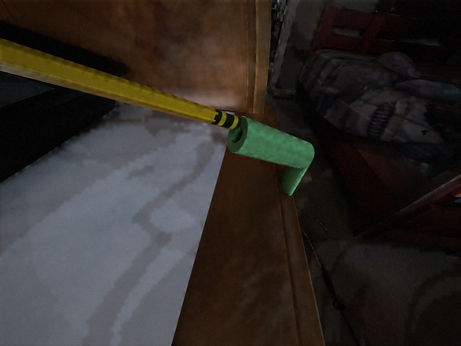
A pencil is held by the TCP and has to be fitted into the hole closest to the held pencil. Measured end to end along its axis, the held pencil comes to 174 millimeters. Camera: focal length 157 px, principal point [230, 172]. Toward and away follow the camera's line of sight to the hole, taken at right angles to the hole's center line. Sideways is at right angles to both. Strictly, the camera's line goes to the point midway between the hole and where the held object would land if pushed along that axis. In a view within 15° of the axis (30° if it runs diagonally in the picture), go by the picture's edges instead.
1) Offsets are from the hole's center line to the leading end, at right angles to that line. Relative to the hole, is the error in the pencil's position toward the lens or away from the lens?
Toward the lens
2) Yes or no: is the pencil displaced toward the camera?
Yes
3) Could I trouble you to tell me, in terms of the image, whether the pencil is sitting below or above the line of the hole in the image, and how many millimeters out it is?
Above, 5.1 mm
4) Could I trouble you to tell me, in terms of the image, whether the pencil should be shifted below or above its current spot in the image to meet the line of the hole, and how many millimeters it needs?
Below, 5.1 mm
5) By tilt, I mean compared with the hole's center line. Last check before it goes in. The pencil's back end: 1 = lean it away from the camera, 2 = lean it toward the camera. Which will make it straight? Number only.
1
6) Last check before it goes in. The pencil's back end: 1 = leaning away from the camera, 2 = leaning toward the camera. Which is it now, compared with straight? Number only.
2
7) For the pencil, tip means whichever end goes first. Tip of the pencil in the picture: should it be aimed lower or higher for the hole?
lower
